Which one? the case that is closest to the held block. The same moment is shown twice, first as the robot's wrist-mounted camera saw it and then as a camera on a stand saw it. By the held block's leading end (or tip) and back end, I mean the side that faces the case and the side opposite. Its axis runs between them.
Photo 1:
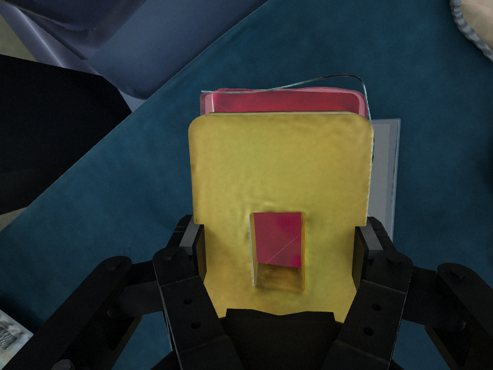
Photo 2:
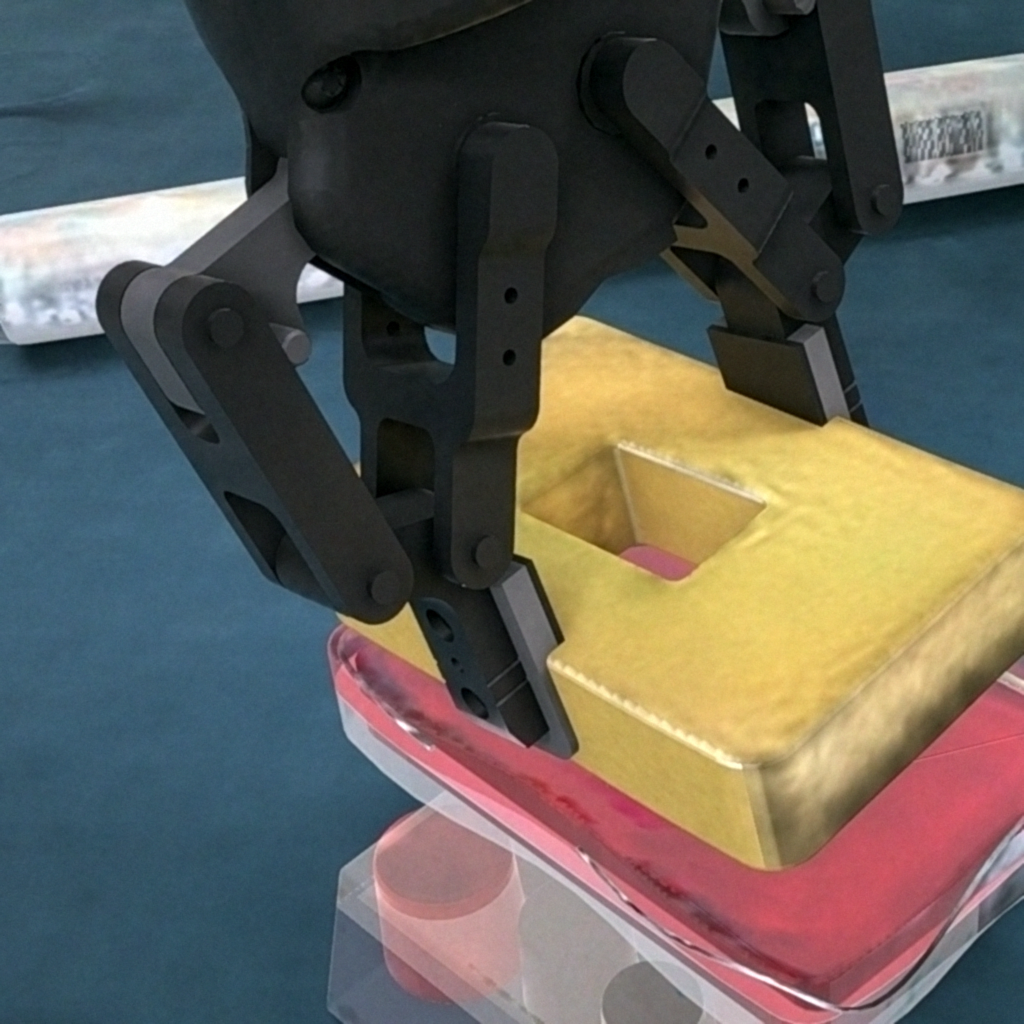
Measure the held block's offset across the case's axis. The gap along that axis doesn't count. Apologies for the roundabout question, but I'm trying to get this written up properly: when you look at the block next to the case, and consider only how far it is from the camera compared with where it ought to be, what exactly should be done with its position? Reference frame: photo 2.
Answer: Move it closer to the camera
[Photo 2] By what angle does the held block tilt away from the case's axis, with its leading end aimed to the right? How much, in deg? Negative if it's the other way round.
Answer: 7.5
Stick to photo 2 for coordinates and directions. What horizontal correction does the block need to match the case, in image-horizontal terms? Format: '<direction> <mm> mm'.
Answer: right 4 mm
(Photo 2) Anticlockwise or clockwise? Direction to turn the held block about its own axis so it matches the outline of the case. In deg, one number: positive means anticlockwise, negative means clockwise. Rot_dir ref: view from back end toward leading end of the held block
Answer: 0.3
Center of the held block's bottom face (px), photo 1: (277, 228)
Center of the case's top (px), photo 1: (279, 212)
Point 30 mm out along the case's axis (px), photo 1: (273, 230)
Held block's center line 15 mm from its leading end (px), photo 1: (277, 242)
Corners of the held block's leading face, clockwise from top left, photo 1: (199, 111), (360, 109), (344, 329), (210, 324)
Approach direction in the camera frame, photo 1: [0.18, -0.19, 0.97]
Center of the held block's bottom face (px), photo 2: (673, 614)
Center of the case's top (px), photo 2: (698, 672)
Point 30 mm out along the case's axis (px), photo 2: (690, 541)
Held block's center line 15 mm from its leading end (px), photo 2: (657, 549)
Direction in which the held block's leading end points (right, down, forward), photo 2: [0.23, 0.76, 0.61]
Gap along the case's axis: 0.011 m
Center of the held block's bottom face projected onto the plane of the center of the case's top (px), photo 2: (676, 658)
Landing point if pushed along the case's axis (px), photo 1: (279, 222)
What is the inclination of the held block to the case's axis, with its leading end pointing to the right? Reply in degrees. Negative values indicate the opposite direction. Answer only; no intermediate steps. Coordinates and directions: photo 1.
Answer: -6.7
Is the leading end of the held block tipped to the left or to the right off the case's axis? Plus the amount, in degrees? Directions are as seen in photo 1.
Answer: 6.7° left
